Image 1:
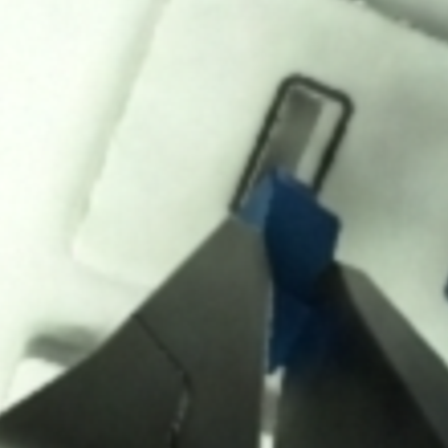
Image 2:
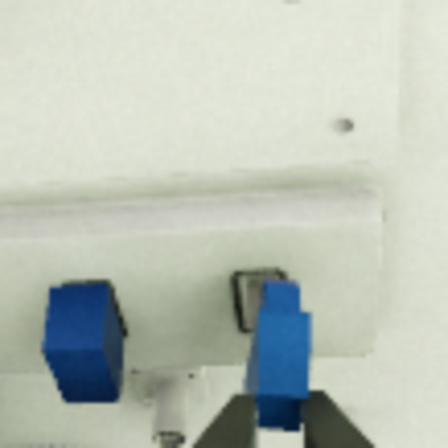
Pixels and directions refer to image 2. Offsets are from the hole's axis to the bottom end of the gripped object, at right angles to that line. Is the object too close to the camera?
Yes.
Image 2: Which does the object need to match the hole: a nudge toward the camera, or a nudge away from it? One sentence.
It needs a nudge away from the camera.
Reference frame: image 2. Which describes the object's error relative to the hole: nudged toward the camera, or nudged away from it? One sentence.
It's nudged toward the camera.
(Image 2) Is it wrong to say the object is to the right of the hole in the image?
No
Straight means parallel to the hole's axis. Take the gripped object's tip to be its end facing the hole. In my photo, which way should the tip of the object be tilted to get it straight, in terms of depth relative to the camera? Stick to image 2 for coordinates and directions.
Toward the camera
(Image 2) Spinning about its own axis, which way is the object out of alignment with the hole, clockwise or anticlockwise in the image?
It's out clockwise.
